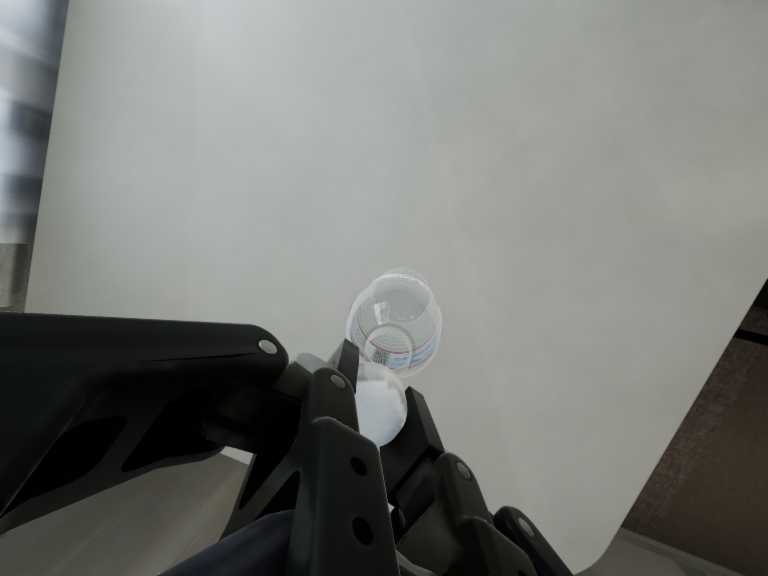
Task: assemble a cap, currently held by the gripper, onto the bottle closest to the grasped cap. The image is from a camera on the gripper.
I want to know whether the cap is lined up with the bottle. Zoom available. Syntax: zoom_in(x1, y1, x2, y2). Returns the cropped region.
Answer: zoom_in(320, 320, 460, 460)
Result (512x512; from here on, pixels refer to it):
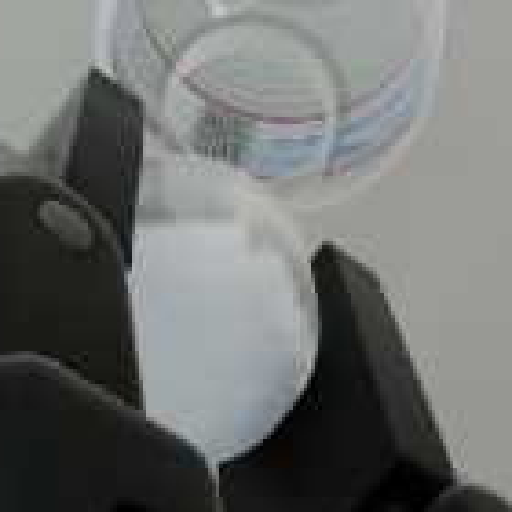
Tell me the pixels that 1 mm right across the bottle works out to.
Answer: 7.7
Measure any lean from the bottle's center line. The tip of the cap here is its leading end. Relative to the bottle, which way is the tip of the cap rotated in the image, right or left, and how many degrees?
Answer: Left, 9 degrees
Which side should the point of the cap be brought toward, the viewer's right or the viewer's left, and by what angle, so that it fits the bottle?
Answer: The viewer's right, 9°
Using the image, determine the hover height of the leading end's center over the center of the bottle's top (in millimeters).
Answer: 29.5
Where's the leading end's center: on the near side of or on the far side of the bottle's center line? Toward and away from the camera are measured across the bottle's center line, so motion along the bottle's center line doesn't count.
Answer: far side
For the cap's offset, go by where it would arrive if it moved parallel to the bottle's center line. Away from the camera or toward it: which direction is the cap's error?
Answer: Away from the camera.
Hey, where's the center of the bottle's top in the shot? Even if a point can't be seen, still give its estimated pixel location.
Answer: (244, 134)
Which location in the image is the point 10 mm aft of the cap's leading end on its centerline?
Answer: (174, 336)
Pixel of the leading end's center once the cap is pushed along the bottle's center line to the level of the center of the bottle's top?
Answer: (208, 167)
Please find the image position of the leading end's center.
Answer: (173, 282)
